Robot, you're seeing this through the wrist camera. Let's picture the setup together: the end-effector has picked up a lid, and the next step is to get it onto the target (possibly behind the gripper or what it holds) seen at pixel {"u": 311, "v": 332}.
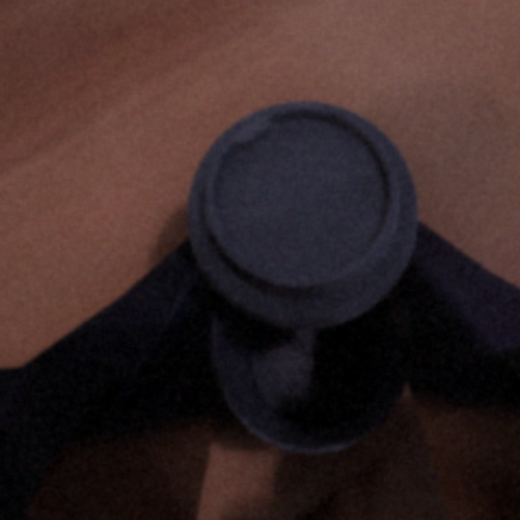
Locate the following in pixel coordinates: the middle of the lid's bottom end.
(302, 207)
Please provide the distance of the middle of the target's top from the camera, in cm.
11.1 cm
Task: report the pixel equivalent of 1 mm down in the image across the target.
7.3
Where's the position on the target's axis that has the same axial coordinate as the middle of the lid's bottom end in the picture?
(311, 327)
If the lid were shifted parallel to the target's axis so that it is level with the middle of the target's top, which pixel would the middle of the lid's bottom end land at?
(302, 217)
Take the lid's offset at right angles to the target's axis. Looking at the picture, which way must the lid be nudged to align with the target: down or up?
Down
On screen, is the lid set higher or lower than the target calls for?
higher
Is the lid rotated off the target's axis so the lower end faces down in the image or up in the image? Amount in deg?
5° down
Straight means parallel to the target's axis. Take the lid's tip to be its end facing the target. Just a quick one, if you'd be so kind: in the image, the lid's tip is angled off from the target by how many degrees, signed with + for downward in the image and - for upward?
+5°
